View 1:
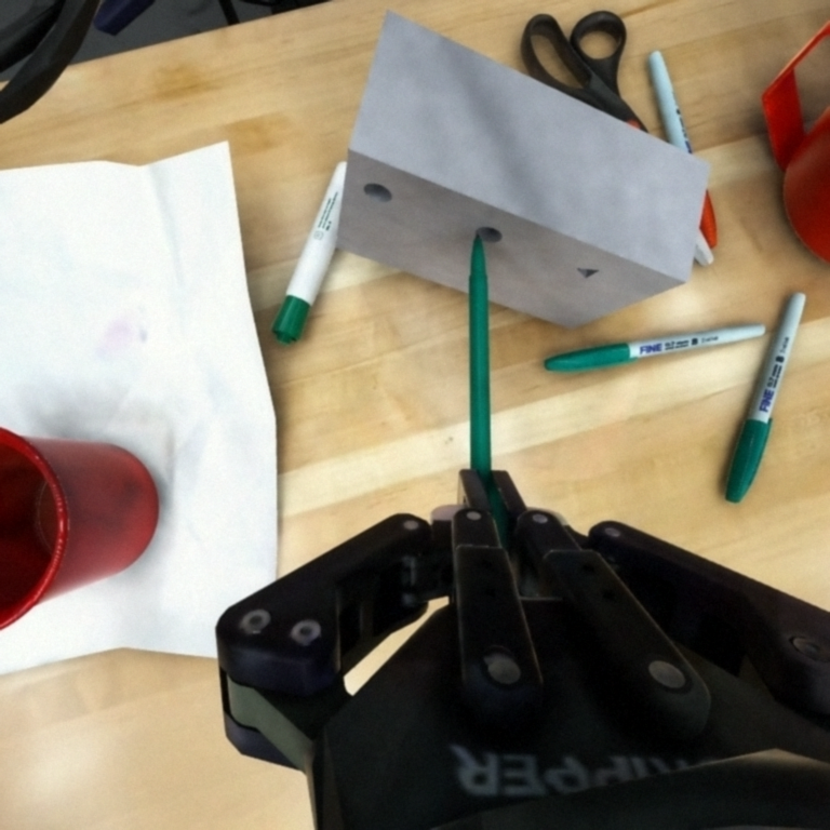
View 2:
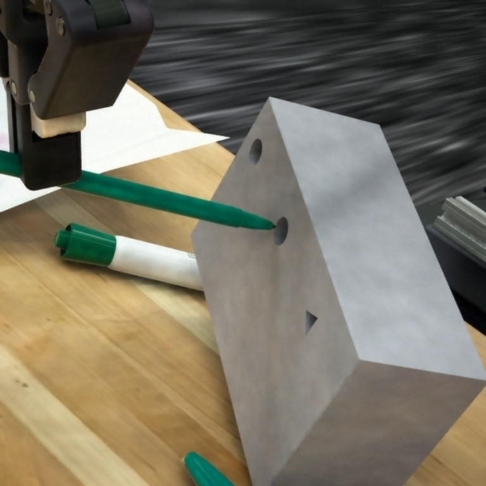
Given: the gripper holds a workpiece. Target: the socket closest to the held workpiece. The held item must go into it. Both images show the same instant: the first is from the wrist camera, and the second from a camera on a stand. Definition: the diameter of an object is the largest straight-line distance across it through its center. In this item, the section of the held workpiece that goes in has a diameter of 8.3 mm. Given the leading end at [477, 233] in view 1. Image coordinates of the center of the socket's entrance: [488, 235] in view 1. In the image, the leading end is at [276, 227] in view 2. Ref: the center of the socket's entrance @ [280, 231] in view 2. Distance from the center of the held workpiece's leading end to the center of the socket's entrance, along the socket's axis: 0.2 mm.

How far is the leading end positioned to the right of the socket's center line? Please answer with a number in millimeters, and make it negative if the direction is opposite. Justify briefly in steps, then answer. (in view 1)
Leading end at [477, 233], socket at [488, 235]
Gap along the axis ≈ 0.2 mm
Pushed straight in, it lands at [477, 233]
Its miss has a component of 10.9 px to the left
Scale that way ≈ 2.24 px/mm
Offset = 10.9 / 2.24 = 4.9 mm
Answer: -4.9
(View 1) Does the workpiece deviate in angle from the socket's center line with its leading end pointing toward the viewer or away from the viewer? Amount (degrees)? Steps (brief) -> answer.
If it were straight, the workpiece would be seen about 61° from end-on
It's seen about 55° from end-on
Its rear end leans 61 - 55 = 6° toward the viewer, so its leading end points away from the viewer
Answer: away, 6°
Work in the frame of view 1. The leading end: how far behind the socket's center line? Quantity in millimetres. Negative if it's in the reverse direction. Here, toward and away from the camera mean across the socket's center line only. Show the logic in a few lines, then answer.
View 1: leading end at [477, 233], socket at [488, 235]
View 2: leading end at [276, 227], socket at [280, 231]
Let g be the gap along the axis, d the offset away from view 1's camera, and s the offset to the right in view 1
s ≈ -4.9 mm
In view 1 it looks 0.4 mm out along the axis: 0.87 g + 0.49 d + 0.01 s = 0.4
In view 2 it looks -1.3 mm across the axis (down is positive): 0.92 d + 0.39 s = -1.3
Solving: g = 0.1 mm, d = 0.7 mm
Answer: 0.7
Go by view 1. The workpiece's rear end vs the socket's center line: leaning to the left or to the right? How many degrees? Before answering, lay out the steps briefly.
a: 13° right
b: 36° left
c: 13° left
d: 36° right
Leading end at [477, 233]
50 mm back along its center line: [479, 337]
If it were straight, that would be at [452, 339]
The difference has a component of 25.7 px to the right
At about 2.33 px/mm, that's 25.7 / 2.33 = 11.0 mm
Its rear end leans asin(11.0 / 50) = 13° that way, so its leading end points to the left
Answer: a
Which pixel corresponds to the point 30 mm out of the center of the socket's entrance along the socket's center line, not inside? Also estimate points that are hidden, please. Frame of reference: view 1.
[473, 298]
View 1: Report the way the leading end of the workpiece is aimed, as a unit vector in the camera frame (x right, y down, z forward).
[0.02, -0.97, 0.22]
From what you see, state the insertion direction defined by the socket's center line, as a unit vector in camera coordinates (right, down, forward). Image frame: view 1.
[0.24, -0.97, 0.10]
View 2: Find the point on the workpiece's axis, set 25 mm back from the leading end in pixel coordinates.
[231, 216]
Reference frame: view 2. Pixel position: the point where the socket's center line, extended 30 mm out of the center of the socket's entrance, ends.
[216, 218]
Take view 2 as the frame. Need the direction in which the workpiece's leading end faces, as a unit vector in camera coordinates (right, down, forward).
[0.75, 0.17, 0.64]
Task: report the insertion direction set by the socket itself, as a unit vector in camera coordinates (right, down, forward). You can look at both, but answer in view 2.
[0.88, 0.18, 0.43]
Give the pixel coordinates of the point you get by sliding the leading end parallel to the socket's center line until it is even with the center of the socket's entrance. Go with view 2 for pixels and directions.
[276, 227]
